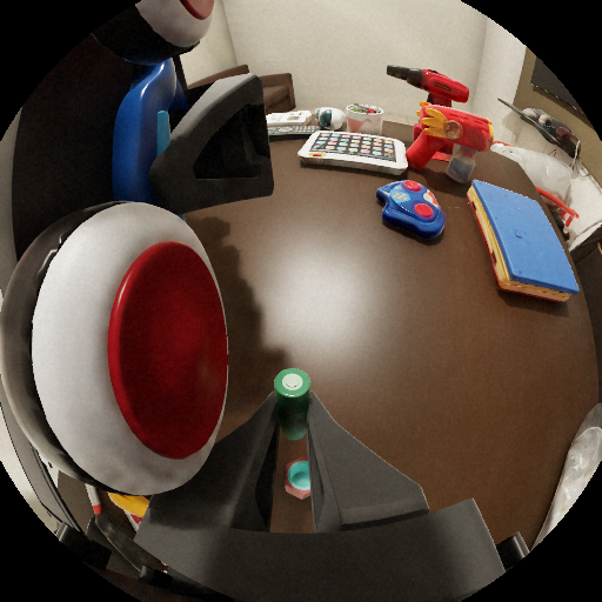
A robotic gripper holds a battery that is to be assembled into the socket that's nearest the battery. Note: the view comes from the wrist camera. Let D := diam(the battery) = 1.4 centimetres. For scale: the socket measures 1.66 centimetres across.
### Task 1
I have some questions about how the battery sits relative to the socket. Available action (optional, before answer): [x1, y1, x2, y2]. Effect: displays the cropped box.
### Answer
[210, 340, 390, 520]
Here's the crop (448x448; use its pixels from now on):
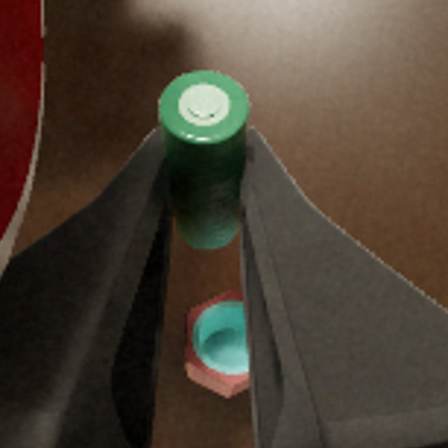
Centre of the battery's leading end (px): (206, 222)
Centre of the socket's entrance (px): (233, 336)
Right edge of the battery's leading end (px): (239, 222)
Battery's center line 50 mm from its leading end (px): (204, 102)
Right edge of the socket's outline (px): (266, 336)
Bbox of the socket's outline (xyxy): [199, 307, 266, 367]
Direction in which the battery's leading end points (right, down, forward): [-0.02, 0.80, 0.60]
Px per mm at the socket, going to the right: 4.1
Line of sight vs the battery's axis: 21.7 degrees
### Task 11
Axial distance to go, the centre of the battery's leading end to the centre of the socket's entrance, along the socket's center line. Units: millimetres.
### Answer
Unclear when looking along the axis: about 22 to 39 mm. A look from the side would settle it.
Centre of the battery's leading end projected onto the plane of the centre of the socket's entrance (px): (206, 261)
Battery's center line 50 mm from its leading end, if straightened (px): (209, 101)
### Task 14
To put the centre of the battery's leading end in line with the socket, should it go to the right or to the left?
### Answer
Right
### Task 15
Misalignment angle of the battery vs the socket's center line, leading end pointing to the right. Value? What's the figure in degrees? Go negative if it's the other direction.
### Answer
+0.9
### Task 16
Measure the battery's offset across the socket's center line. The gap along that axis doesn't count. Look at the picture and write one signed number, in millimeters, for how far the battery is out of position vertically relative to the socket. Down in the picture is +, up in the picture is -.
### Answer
-21.2 mm
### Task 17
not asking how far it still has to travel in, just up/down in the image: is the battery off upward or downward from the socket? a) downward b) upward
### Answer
b
